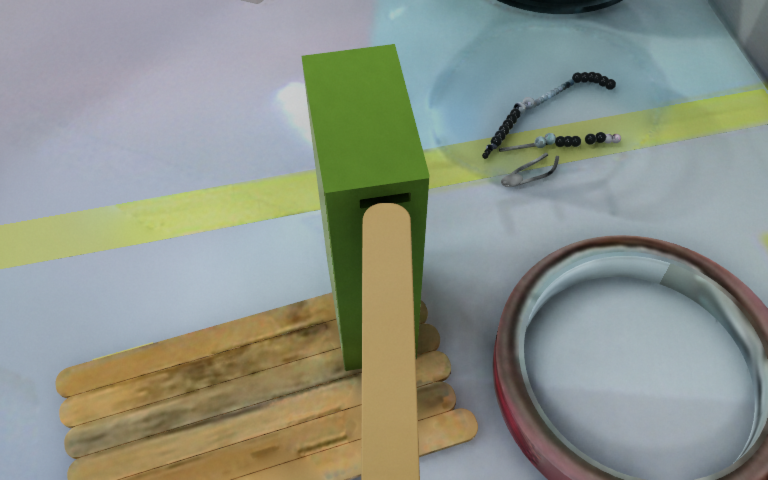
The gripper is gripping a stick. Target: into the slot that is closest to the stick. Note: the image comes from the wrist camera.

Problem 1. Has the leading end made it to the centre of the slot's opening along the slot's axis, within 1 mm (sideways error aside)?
No
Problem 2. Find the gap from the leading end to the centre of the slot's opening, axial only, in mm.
4.2
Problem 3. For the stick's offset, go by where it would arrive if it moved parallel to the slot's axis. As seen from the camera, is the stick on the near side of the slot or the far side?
near
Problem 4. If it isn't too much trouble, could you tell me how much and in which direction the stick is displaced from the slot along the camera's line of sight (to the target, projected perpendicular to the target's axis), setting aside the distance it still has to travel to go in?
4.1 mm toward the camera
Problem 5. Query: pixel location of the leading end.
(386, 205)
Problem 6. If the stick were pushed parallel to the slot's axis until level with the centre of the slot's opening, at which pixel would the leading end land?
(382, 189)
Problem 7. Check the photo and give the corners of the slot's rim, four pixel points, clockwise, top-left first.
(359, 199), (411, 192), (410, 201), (360, 208)
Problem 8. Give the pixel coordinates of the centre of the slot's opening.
(385, 200)
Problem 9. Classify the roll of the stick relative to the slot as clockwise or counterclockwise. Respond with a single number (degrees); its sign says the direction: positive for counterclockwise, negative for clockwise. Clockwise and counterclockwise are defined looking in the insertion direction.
-1
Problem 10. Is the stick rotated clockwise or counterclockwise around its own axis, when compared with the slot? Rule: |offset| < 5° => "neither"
neither
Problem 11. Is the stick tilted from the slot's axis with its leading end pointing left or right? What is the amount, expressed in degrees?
9° right
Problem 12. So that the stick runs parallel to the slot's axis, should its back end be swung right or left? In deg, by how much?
9° right
